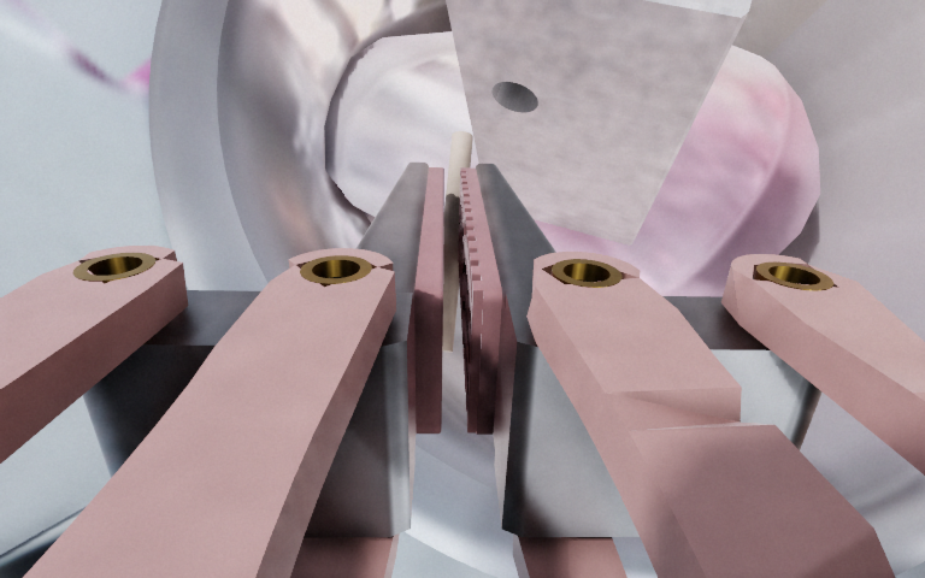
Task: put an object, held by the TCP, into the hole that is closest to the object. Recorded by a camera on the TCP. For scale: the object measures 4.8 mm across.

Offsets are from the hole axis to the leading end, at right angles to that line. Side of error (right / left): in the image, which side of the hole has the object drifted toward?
Left
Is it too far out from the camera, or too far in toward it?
Too far out from the camera, 10 mm.
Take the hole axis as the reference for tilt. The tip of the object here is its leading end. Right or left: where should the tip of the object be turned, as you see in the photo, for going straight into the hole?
right
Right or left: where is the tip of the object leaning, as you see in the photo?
left
